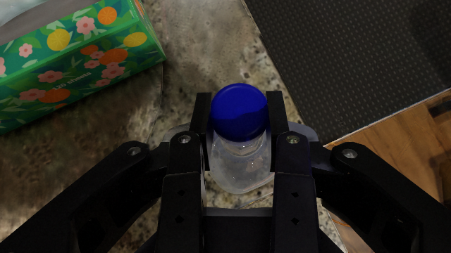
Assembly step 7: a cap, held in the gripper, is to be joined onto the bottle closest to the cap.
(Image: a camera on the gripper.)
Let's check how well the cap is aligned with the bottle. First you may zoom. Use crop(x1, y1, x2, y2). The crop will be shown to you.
crop(170, 50, 290, 170)
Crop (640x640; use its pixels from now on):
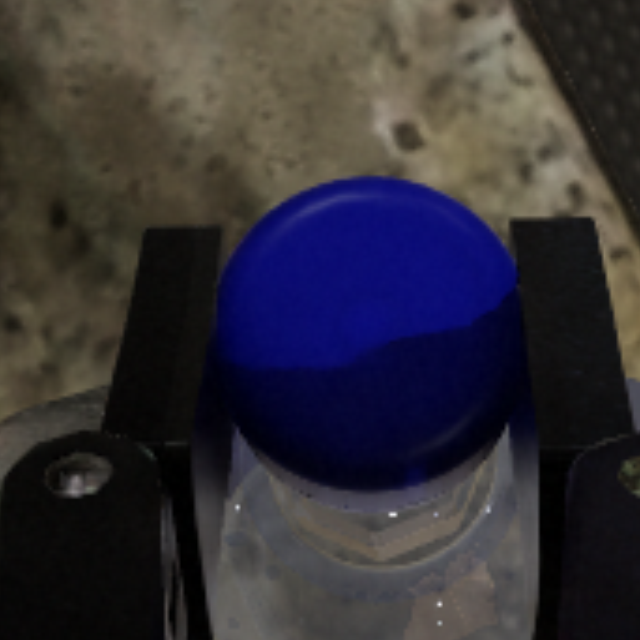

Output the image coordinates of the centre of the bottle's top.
(376, 430)

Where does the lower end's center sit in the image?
(371, 369)

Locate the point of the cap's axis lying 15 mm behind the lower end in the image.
(369, 336)

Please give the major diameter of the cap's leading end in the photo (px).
290

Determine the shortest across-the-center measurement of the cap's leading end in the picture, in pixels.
282

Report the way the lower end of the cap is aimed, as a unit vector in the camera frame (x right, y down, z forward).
[0.06, 0.18, 0.98]

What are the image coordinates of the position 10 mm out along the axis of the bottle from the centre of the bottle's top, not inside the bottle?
(373, 412)

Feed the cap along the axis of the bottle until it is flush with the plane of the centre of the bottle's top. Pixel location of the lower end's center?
(372, 375)

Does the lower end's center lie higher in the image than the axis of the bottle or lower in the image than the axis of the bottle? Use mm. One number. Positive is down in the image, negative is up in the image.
-5.7

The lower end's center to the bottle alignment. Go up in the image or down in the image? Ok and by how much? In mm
5.7 mm down

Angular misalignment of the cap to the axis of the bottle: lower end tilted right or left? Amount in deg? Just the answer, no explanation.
1° left
